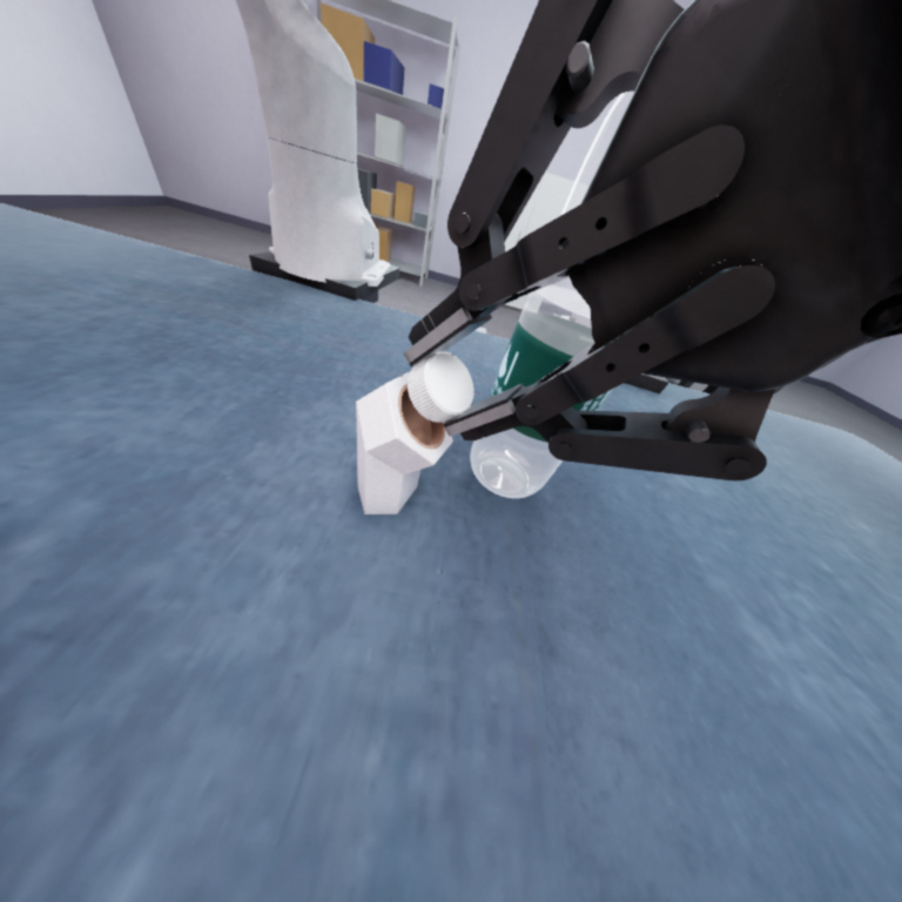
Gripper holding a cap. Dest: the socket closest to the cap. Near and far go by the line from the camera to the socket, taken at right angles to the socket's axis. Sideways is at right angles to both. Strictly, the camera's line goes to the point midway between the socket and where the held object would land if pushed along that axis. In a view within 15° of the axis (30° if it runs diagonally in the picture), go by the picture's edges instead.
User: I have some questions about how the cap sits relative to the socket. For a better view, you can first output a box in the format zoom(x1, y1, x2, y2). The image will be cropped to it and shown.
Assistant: zoom(340, 310, 510, 480)
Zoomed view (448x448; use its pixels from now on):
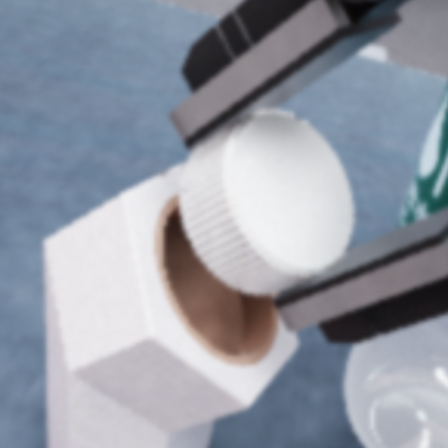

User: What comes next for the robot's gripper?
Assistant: Swing the cap's back end 16° away from the camera, pivoting on its leading end. Move the cap 8.6 mm down in the image. Then slide it straight in.
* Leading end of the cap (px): (248, 215)
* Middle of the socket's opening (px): (222, 278)
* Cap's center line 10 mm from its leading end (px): (282, 198)
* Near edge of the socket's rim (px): (177, 302)
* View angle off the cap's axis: 43°
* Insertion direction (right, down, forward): [-0.80, 0.28, 0.53]
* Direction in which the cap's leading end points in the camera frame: [-0.65, 0.15, 0.74]
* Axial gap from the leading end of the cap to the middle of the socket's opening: 11.8 mm
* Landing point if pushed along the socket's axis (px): (202, 239)
